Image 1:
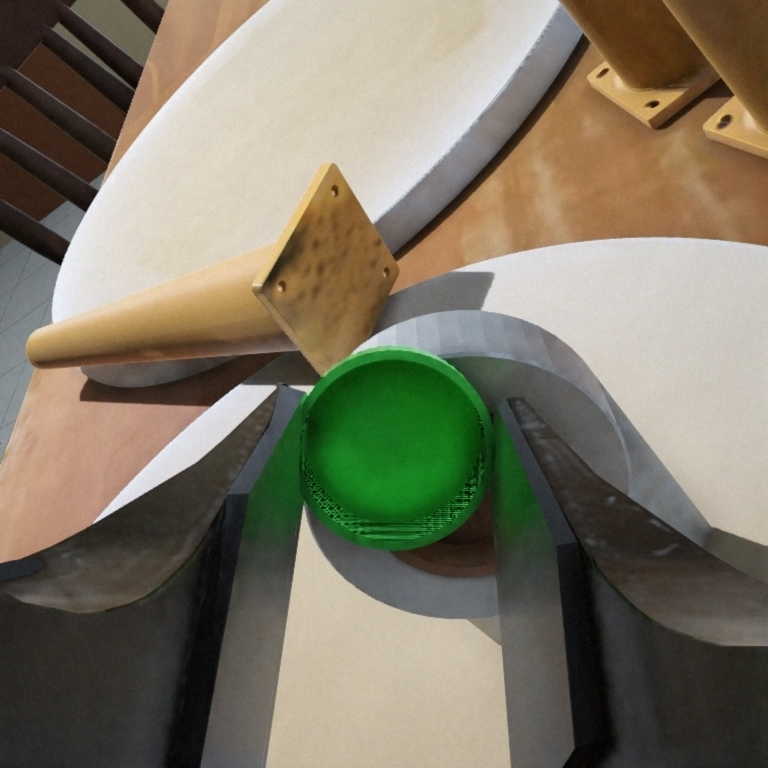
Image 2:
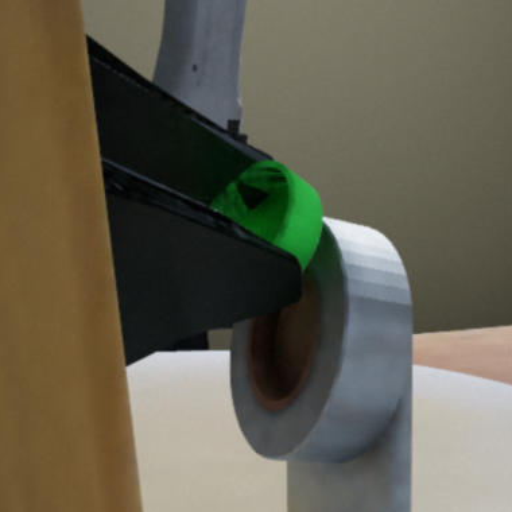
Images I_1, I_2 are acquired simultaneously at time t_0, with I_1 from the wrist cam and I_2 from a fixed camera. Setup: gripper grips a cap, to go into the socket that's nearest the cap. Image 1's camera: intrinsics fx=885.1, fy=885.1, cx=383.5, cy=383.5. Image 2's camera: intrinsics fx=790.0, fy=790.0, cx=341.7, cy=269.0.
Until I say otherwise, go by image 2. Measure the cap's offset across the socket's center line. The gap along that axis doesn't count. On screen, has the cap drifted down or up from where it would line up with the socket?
Up

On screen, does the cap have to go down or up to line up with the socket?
Down

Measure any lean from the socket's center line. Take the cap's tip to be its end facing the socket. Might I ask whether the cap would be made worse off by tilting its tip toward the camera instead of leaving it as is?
No

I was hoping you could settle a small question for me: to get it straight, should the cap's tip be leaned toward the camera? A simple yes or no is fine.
Yes

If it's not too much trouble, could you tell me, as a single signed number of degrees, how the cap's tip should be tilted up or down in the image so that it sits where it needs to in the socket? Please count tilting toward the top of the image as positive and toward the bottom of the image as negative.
+15.5°

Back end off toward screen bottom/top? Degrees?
Toward screen top, 15.5°

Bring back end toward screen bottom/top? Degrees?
Toward screen bottom, 15.5°
